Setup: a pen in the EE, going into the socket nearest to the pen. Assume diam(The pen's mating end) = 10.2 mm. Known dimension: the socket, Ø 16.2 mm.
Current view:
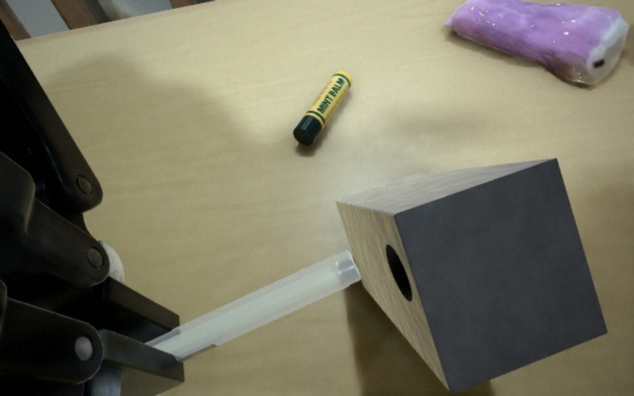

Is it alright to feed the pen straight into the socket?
Not yet. Swing the pen's tail end 5 degrees up in the image and 10 degrees toward the camera, pivoting on its leading end. Shift the pen 0.0062 m down in the image and 0.0083 m toward the camera. Then slide it straight in.
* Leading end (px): (354, 264)
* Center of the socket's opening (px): (398, 272)
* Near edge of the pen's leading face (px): (353, 264)
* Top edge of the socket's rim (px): (387, 244)
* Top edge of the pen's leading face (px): (348, 249)
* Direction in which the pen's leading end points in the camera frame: [0.90, -0.43, -0.07]
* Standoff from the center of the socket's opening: 0.0095 m
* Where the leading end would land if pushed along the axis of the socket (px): (384, 253)
